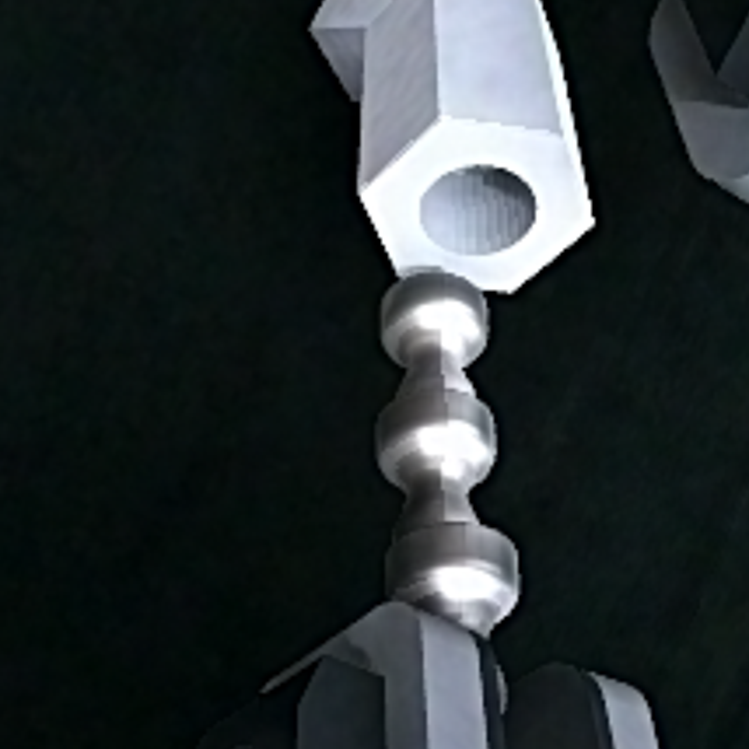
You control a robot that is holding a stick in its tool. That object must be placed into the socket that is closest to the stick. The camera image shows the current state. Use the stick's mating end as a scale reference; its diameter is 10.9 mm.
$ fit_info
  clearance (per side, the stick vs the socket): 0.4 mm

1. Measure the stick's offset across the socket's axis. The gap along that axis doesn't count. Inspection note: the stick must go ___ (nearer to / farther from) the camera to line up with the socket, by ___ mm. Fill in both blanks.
Nearer to, 11 mm
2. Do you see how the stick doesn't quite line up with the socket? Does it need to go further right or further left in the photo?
It needs to go further right.
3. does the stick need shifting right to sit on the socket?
yes
